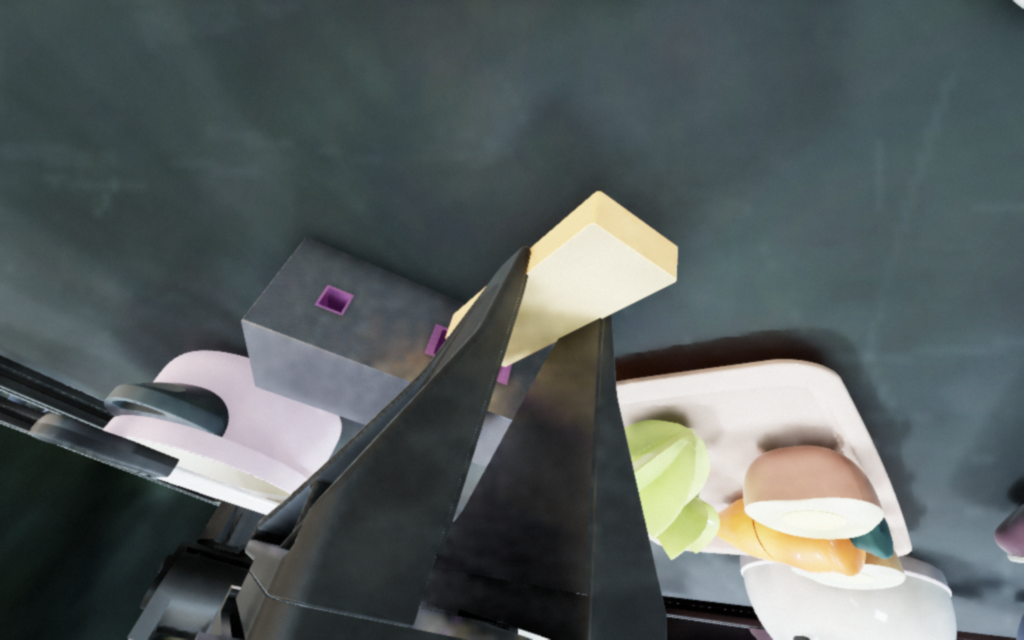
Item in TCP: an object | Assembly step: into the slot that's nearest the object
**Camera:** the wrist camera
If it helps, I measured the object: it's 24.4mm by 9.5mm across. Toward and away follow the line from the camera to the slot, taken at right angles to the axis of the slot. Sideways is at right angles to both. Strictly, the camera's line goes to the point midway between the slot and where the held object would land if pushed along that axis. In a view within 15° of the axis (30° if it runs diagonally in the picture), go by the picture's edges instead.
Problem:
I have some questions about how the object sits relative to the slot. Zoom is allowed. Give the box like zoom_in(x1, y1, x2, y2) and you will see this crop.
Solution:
zoom_in(290, 60, 710, 480)
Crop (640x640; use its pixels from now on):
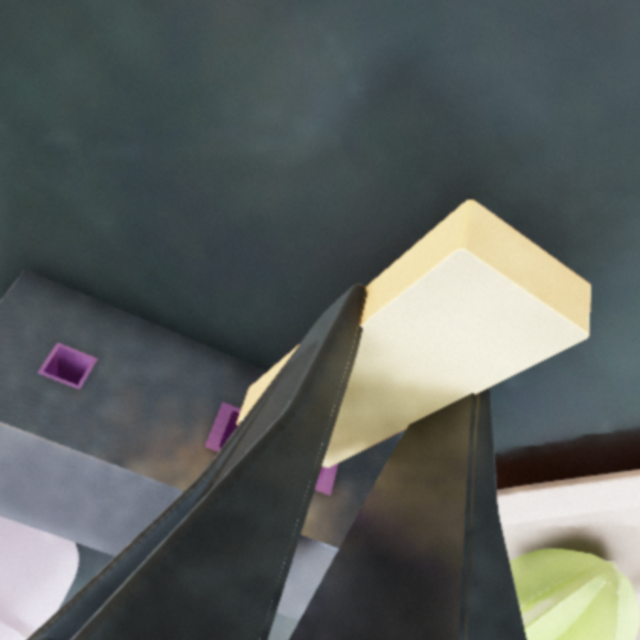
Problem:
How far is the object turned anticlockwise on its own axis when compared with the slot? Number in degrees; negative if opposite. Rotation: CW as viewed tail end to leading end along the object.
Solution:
2
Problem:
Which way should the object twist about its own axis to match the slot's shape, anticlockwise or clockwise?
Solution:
clockwise
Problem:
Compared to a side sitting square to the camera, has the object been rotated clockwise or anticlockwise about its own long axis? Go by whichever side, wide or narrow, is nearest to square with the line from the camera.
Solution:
anticlockwise
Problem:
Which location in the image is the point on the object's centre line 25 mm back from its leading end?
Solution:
(344, 391)
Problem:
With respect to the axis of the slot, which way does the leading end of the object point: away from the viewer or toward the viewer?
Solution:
away
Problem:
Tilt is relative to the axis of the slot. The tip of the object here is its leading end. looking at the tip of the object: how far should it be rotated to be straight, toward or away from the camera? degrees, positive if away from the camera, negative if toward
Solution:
-5°
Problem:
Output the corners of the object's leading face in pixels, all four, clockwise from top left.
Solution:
(247, 388), (336, 433), (327, 468), (234, 424)
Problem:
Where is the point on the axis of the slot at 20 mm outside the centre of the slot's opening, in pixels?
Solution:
(304, 405)
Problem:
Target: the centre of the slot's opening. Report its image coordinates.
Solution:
(276, 448)
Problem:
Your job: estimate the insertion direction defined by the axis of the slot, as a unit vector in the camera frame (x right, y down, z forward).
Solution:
[-0.38, 0.53, 0.76]
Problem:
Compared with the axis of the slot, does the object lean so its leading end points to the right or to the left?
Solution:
left
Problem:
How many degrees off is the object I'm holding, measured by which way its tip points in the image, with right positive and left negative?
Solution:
-12°
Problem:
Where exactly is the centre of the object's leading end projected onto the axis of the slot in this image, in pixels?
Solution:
(287, 430)
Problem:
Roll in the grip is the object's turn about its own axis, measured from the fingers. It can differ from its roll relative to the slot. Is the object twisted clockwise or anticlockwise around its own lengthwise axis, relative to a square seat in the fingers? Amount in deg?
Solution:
0°
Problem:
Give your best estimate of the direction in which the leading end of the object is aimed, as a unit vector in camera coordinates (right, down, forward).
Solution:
[-0.51, 0.34, 0.79]
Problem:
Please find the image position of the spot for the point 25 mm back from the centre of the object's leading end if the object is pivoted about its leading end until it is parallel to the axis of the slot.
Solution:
(327, 368)
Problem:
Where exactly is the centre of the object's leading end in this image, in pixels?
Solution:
(288, 428)
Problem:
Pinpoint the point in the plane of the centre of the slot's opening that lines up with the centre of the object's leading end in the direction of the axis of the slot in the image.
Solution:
(276, 447)
